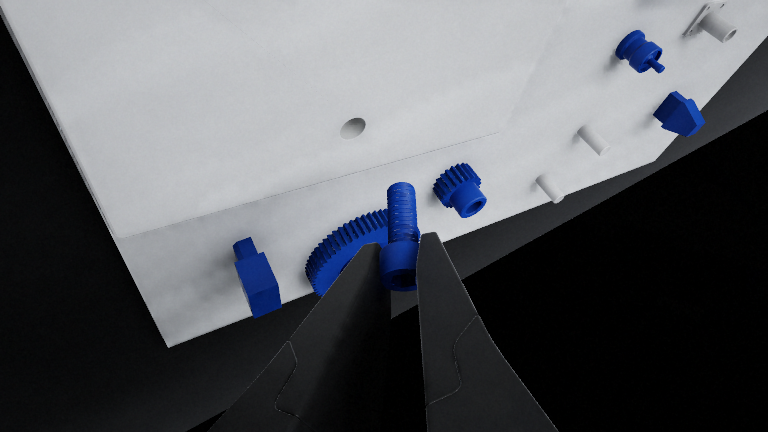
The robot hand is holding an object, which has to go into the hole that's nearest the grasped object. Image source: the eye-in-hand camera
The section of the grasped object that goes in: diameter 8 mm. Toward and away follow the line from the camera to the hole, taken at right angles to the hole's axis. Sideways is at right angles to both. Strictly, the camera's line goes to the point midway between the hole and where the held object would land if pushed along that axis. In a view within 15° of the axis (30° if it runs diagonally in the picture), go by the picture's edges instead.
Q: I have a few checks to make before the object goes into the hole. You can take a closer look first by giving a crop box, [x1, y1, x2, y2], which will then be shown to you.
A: [230, 30, 530, 330]
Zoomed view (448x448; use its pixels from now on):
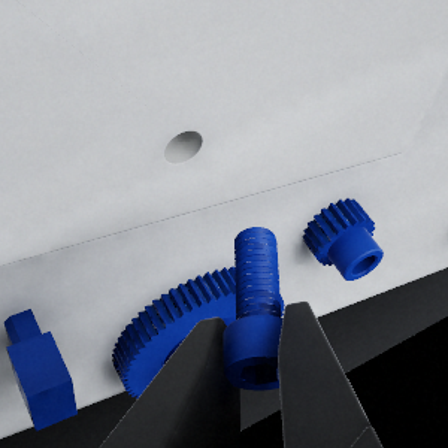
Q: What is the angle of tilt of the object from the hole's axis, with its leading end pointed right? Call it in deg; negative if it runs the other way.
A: 25
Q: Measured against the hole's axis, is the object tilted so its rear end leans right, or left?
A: Left
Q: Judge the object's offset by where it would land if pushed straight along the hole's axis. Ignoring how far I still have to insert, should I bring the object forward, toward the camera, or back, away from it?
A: I should bring it back.
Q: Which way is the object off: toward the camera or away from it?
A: Toward the camera, 4.7 mm.
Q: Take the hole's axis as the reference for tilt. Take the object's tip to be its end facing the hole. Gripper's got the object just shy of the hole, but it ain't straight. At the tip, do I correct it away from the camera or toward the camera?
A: Toward
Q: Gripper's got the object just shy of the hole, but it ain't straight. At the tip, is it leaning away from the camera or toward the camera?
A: Away
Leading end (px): (255,240)
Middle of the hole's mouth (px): (183,148)
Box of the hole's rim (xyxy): [164, 131, 202, 163]
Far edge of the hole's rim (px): (191,158)
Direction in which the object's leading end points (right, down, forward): [-0.01, -0.82, 0.58]
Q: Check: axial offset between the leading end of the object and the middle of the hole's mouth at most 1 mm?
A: No
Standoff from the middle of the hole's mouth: 31.6 mm
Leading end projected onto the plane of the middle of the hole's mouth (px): (181,131)
